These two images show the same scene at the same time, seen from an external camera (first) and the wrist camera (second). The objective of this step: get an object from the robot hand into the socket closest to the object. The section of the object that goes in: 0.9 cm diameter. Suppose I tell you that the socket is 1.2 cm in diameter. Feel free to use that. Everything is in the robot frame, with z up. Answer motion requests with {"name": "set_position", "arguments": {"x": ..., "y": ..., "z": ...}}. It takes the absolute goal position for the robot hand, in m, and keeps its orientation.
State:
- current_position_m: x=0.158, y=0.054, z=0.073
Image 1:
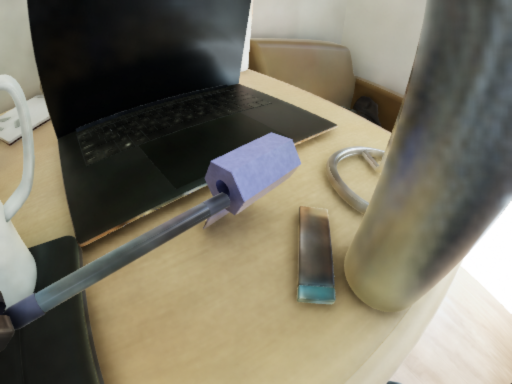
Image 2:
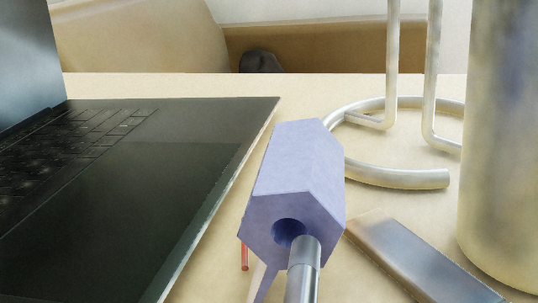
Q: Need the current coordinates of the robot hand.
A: x=0.158, y=0.054, z=0.073

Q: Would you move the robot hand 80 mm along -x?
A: {"name": "set_position", "arguments": {"x": 0.078, "y": 0.054, "z": 0.073}}
